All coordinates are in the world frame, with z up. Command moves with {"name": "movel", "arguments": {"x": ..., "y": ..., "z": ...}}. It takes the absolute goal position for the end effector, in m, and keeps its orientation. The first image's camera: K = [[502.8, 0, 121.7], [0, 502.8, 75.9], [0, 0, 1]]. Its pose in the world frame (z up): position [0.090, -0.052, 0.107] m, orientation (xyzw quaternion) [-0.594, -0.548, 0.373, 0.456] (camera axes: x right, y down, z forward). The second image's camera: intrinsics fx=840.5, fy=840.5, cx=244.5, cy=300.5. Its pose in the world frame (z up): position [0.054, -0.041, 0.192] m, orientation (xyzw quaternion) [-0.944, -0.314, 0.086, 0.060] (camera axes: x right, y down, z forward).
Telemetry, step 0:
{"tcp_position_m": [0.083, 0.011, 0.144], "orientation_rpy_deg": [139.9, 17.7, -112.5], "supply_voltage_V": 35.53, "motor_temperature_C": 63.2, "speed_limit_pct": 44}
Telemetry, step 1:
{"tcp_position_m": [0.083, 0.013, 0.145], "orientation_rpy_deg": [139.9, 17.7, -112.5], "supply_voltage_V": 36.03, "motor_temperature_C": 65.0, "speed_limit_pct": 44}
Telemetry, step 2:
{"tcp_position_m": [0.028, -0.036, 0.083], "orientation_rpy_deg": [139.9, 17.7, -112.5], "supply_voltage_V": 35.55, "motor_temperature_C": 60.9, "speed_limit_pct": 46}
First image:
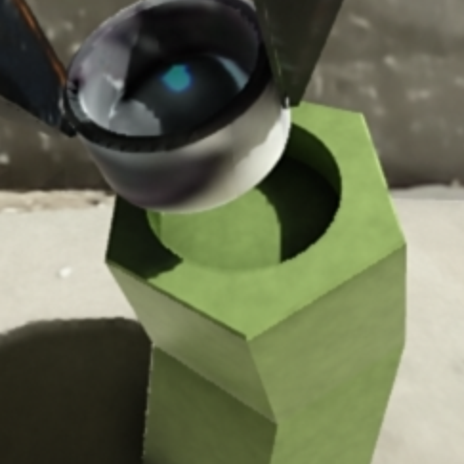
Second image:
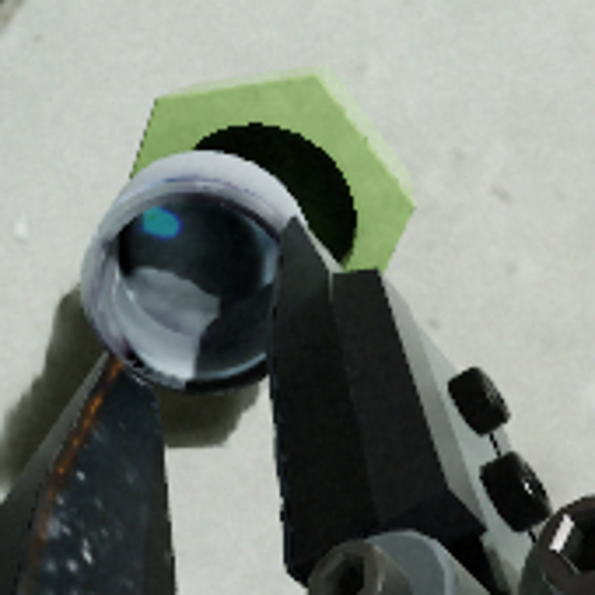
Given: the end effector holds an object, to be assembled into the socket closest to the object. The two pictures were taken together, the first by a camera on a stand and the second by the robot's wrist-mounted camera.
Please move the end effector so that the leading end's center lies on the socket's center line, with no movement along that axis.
{"name": "movel", "arguments": {"x": 0.032, "y": -0.032, "z": 0.084}}

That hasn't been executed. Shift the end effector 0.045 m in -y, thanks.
{"name": "movel", "arguments": {"x": 0.028, "y": -0.081, "z": 0.083}}
